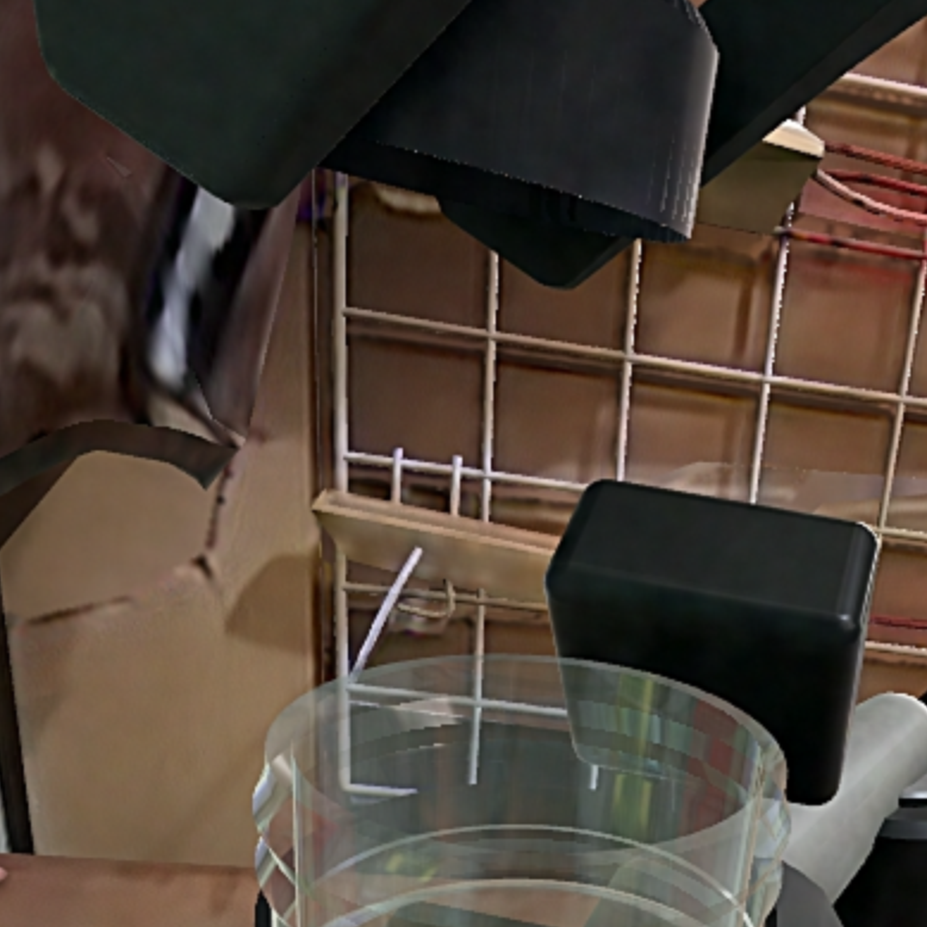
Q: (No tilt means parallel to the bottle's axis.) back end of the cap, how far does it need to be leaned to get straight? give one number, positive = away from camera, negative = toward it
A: -2°
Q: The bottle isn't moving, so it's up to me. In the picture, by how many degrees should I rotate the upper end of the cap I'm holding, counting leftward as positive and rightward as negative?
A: 4°
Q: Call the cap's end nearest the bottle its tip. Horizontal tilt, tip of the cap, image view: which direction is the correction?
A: Right
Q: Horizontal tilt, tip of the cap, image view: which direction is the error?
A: Left
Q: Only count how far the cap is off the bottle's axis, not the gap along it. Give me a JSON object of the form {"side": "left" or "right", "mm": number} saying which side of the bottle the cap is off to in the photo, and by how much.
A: {"side": "left", "mm": 9.4}
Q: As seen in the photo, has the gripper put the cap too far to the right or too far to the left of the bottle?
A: It has put it too far to the left.
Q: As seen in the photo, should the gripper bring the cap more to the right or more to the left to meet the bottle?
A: It should bring it more to the right.
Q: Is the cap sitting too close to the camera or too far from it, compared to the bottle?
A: Too far
